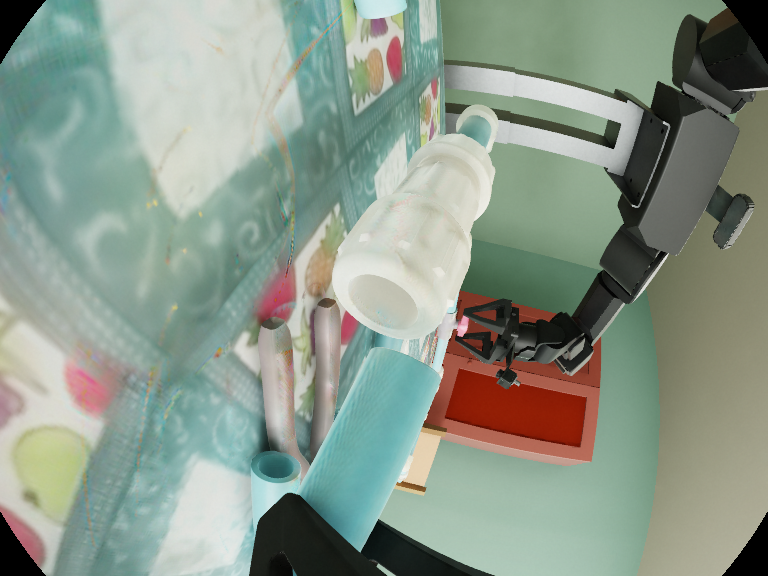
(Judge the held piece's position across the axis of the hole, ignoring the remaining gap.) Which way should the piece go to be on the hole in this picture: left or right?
left

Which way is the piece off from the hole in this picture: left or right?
right

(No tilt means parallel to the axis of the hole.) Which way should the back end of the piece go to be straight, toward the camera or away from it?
Toward the camera, by 10°.

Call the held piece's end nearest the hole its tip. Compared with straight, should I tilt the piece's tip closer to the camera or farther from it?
Farther from the camera.

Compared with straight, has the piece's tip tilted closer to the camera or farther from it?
Closer to the camera.

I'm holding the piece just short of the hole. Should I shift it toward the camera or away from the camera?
I should shift it toward the camera.

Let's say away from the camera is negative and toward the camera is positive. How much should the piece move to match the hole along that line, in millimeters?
+2.6 mm
